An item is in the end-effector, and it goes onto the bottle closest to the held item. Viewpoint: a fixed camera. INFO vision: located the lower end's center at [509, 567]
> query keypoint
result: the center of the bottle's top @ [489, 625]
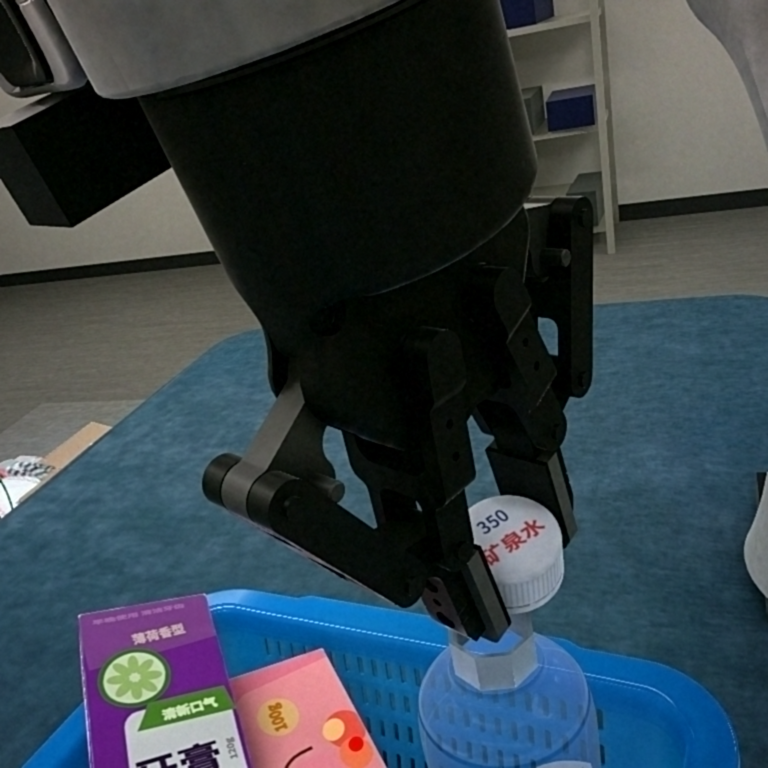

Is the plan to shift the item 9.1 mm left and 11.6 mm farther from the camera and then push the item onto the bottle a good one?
Not yet. That move goes the wrong way. Tilt the item's top 16° farther from the camera, pivoting on its lower end. Shift the item 9.1 mm left and 11.6 mm closer to the camera. Then push it straight on.
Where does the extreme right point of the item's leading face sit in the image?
[562, 561]
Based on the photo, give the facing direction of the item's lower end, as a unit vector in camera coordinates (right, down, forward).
[0.17, 0.74, 0.65]
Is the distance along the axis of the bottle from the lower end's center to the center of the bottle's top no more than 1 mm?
No
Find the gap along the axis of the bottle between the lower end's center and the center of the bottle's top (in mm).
11.4 mm
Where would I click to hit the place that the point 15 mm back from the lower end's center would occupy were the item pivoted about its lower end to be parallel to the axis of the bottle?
[503, 529]
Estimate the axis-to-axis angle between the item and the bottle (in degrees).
16°
